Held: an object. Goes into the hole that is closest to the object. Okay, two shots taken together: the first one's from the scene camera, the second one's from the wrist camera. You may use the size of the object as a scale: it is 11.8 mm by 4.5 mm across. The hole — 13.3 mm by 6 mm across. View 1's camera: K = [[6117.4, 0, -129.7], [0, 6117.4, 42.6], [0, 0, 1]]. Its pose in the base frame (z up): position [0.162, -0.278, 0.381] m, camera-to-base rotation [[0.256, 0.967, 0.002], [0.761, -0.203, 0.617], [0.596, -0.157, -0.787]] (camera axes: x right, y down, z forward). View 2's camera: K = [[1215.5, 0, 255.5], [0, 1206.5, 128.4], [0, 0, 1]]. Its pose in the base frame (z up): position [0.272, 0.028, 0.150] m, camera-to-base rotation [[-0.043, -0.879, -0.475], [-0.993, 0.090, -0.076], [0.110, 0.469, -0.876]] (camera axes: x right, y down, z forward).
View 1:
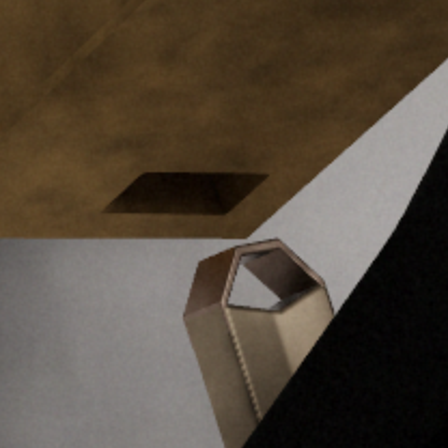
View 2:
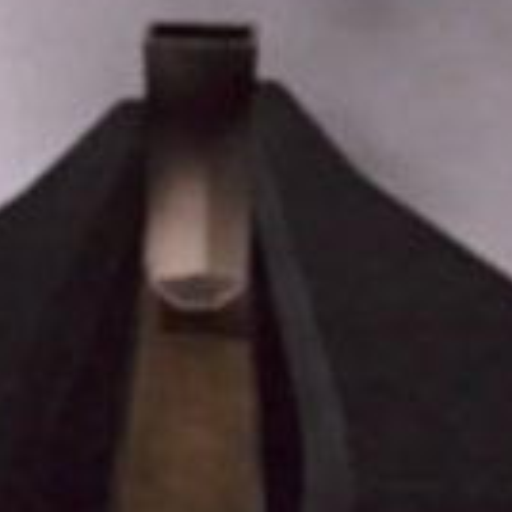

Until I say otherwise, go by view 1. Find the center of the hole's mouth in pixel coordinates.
(185, 193)

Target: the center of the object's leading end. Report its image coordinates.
(238, 249)

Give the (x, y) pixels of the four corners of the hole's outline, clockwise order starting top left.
(98, 213), (143, 172), (272, 173), (226, 214)

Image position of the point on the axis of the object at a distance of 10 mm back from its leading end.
(277, 375)

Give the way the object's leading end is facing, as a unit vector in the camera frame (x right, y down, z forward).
[-0.29, -0.94, 0.15]

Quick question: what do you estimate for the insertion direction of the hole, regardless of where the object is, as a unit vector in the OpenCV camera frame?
[-0.33, -0.84, 0.43]

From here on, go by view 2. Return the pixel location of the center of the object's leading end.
(197, 295)

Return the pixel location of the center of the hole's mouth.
(213, 316)

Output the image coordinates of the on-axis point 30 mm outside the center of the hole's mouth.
(258, 177)

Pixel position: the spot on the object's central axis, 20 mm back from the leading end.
(199, 165)

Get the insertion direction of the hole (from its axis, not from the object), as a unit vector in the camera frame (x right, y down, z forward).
[-0.19, 0.61, 0.77]

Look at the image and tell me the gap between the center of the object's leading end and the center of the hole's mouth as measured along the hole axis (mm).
5.2

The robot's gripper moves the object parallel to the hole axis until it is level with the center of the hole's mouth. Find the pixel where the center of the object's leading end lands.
(191, 316)

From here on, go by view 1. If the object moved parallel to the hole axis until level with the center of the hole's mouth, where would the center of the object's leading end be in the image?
(213, 191)

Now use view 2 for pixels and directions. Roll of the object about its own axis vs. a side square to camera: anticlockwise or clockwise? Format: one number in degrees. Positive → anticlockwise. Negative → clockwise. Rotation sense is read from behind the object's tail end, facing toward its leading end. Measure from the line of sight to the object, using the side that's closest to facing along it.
-1

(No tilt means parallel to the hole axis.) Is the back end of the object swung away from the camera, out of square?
Yes

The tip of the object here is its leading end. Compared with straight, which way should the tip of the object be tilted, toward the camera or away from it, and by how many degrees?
Away from the camera, 13°

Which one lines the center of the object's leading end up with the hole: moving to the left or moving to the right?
Right

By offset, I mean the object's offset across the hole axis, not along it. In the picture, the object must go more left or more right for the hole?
More right

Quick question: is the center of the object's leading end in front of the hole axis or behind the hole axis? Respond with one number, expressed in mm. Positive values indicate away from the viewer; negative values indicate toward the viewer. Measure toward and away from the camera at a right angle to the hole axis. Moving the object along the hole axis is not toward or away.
-0.9

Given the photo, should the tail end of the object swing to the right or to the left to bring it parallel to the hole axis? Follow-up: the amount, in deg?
11 deg right

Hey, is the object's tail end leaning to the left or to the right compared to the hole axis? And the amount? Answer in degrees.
11 deg left
